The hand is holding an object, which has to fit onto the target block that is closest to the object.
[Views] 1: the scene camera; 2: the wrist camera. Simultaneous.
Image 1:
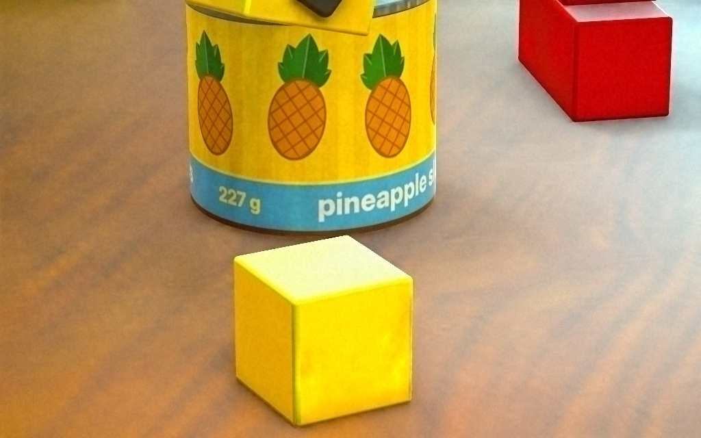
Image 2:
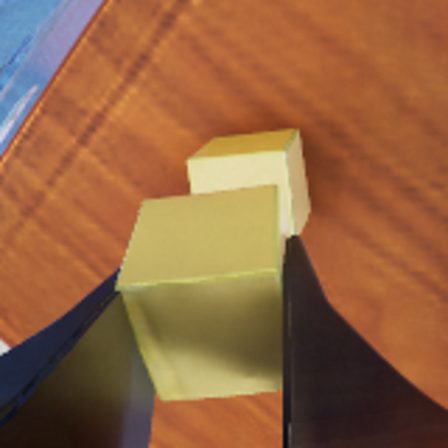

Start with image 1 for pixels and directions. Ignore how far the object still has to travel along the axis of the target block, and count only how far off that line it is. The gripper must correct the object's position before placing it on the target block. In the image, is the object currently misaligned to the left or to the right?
To the left
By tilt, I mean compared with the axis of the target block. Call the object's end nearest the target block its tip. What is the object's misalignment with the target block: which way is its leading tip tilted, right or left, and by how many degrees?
Left, 10 degrees
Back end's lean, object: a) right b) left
a
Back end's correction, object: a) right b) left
b
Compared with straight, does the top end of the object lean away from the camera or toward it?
away
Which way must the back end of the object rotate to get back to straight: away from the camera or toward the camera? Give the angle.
Toward the camera, 14°
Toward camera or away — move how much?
5 mm toward the camera.
